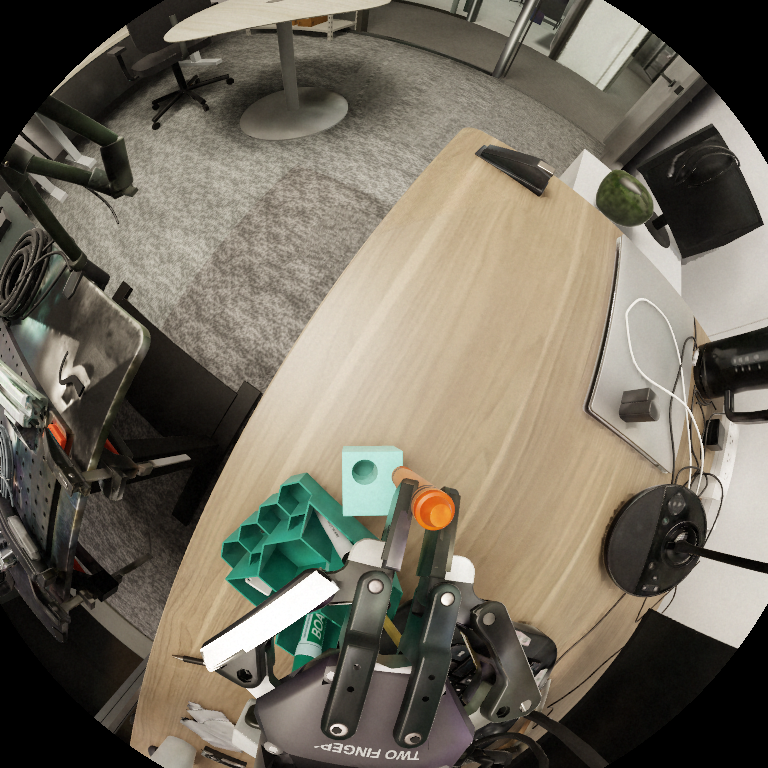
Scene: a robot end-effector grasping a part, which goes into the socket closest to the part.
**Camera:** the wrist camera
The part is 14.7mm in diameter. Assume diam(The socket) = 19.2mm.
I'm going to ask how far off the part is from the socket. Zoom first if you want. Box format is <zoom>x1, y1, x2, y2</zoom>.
<zoom>310, 400, 470, 560</zoom>
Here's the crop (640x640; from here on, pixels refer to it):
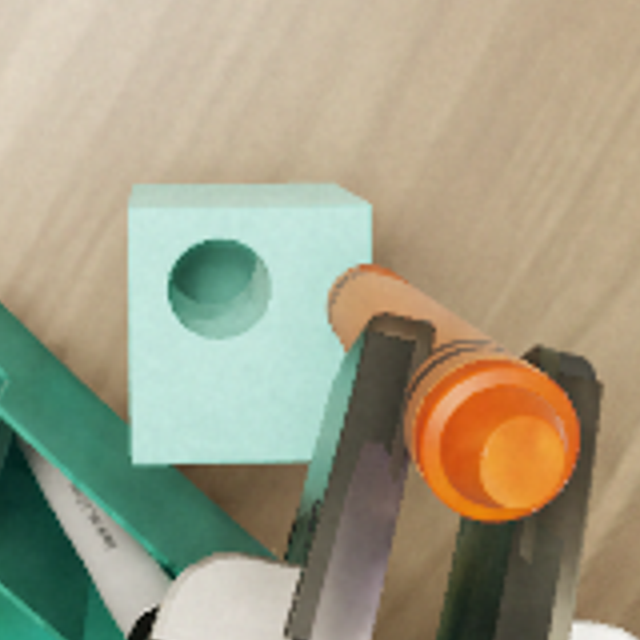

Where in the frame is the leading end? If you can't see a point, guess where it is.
(367, 304)

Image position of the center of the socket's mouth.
(219, 289)

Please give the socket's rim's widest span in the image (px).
104 px

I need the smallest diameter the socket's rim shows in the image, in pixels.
101 px

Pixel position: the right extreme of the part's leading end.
(408, 303)

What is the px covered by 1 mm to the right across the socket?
5.5

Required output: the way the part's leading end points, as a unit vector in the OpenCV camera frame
[-0.05, 0.18, 0.98]

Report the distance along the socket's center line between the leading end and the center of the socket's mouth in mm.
Unclear from nearly end-on: roughly 7 to 31 mm. A look from the side would settle it.

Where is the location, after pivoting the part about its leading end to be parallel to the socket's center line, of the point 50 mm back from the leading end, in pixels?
(429, 368)

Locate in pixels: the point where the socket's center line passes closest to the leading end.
(223, 303)

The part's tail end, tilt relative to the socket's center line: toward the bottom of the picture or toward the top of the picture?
Up

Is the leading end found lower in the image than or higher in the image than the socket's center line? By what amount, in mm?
Lower, 1 mm

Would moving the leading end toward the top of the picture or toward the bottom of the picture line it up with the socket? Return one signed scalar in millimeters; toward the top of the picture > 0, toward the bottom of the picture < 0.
+1

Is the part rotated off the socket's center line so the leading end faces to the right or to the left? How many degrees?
Right, 3°

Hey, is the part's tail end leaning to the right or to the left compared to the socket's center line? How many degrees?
Left, 3°
